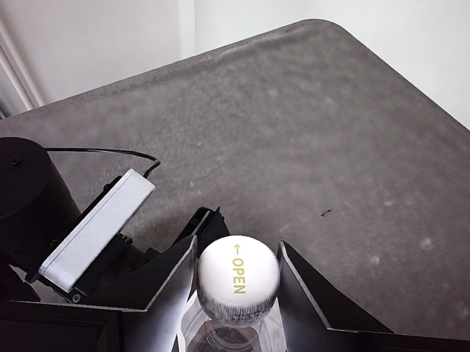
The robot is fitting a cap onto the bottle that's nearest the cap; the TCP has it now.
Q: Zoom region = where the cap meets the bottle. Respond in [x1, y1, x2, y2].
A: [150, 182, 320, 352]
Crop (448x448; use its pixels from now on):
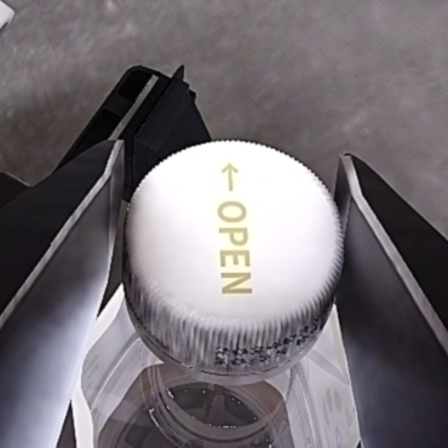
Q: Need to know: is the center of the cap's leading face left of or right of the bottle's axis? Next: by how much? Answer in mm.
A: Left, 2 mm
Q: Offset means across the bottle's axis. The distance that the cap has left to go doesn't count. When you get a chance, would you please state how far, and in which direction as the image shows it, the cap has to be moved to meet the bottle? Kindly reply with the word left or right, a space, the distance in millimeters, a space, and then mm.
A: right 2 mm
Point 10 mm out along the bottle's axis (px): [231, 336]
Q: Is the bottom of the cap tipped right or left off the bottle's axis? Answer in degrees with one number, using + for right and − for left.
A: -1.1
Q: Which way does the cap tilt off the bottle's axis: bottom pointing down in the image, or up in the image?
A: Down
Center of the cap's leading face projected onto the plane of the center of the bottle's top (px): [217, 336]
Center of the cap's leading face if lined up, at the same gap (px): [240, 299]
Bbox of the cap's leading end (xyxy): [124, 196, 330, 386]
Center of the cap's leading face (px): [227, 283]
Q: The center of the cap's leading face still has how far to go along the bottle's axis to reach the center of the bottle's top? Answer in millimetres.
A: Can't tell exactly from nearly end-on: roughly 25 to 43 mm. A look from the side would help.
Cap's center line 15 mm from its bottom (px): [235, 225]
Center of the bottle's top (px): [228, 349]
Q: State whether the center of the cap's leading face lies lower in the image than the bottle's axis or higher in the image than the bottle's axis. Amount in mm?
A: Higher, 2 mm
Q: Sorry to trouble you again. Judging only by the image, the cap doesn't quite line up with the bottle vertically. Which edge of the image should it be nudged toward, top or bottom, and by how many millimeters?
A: Bottom, 2 mm
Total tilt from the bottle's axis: 13.7 degrees
